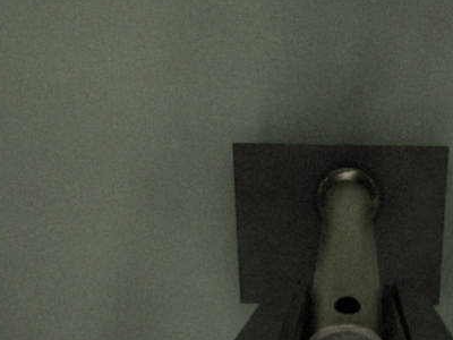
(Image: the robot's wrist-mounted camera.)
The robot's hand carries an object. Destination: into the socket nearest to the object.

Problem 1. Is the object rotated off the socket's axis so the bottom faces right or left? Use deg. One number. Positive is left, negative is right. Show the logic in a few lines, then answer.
Bottom at [347, 197]
50 mm back along its center line: [346, 302]
If it were straight, that would be at [346, 189]
The difference has a component of 0.5 px left
At about 5.57 px/mm, that's 0.5 / 5.57 = 0.1 mm
Its back end leans asin(0.1 / 50) = 0° that way
Answer: 0
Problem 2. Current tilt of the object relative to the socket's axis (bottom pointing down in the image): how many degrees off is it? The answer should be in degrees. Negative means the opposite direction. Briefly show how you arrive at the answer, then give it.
Bottom at [347, 197]
50 mm back along its center line: [346, 302]
If it were straight, that would be at [346, 189]
The difference has a component of 115.8 px down in the image
At about 5.55 px/mm, that's 115.8 / 5.55 = 20.9 mm
Its back end leans asin(20.9 / 50) = 25° that way, so its bottom points up in the image
Answer: -25
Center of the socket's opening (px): [348, 198]
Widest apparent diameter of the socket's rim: 64 px
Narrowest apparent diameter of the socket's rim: 62 px
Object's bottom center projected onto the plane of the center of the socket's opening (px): [348, 198]
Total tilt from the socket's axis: 25 degrees
